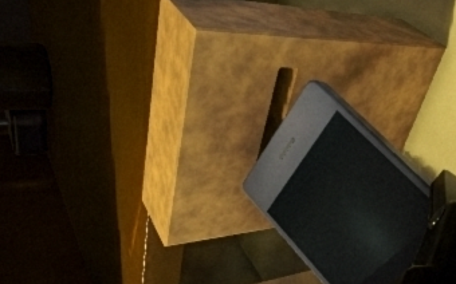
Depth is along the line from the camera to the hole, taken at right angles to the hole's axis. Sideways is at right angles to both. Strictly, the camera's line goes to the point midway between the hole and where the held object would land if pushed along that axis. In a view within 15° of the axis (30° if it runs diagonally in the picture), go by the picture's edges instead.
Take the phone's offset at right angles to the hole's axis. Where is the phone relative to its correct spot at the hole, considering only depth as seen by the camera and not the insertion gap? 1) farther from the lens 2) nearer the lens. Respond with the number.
2
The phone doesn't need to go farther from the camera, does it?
Yes, it does.
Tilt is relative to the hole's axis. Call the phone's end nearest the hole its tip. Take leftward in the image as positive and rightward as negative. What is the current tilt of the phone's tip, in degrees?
3°
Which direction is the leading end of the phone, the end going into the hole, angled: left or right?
left
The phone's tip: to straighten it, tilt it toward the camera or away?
Away, by 18°.
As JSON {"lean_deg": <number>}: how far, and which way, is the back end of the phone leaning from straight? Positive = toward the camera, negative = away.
{"lean_deg": -18}
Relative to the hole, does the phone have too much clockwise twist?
Yes.
